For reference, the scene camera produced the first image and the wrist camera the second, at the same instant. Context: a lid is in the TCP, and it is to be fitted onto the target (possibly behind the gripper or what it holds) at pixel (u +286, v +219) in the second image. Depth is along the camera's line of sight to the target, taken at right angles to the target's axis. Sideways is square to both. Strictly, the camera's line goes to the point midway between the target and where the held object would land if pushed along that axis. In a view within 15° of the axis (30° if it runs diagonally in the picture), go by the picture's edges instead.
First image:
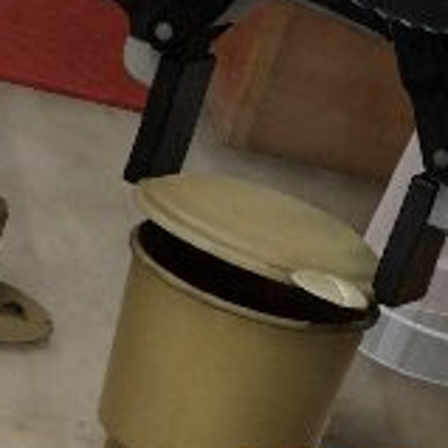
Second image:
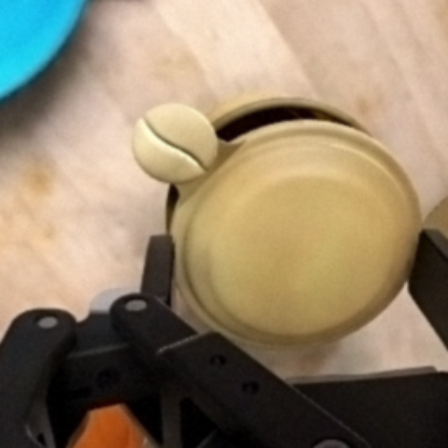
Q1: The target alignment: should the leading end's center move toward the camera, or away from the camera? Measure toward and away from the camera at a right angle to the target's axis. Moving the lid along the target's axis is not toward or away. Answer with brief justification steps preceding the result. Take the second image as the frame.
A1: The second image: leading end at (298, 245), target at (286, 219)
The first image: leading end at (263, 243), target at (255, 270)
Let g be the gap along the axis, d the offset away from the second image's camera, and s the offset to the right in the second image
s ≈ -0.2 mm
In the second image it looks 8.3 mm out along the axis: 0.41 g + 0.91 d = 8.3
In the first image it looks 7.4 mm out along the axis: 0.96 g + 0.3 d - 0.02 s = 7.4
Solving: g = 5.6 mm, d = 6.6 mm
So: Toward

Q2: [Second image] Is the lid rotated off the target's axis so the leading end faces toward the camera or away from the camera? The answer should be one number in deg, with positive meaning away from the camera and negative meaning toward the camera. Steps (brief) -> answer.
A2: If it were straight, the lid would be seen about 27° from end-on
It's seen about 32° from end-on
Its tail end leans 32 - 27 = 5° away from the camera, so its leading end points toward the camera
So: -5

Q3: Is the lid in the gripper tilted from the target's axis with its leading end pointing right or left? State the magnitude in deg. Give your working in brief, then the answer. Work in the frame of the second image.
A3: Leading end at (298, 245)
10 mm back along its center line: (304, 263)
If it were straight, that would be at (305, 260)
The difference has a component of 2.2 px left
At about 3.65 px/mm, that's 2.2 / 3.65 = 0.6 mm
Its tail end leans asin(0.6 / 10) = 3° that way, so its leading end points right
So: Right, 3 deg
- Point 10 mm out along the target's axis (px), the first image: (266, 236)
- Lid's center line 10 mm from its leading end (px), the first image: (276, 209)
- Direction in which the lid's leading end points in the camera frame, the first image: [-0.35, 0.89, 0.28]
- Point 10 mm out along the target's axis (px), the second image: (293, 232)
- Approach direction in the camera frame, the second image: [-0.01, -0.39, 0.92]
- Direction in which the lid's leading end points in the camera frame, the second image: [0.01, -0.48, 0.88]
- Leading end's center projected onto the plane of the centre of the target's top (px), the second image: (294, 237)
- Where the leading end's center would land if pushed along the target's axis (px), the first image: (256, 263)
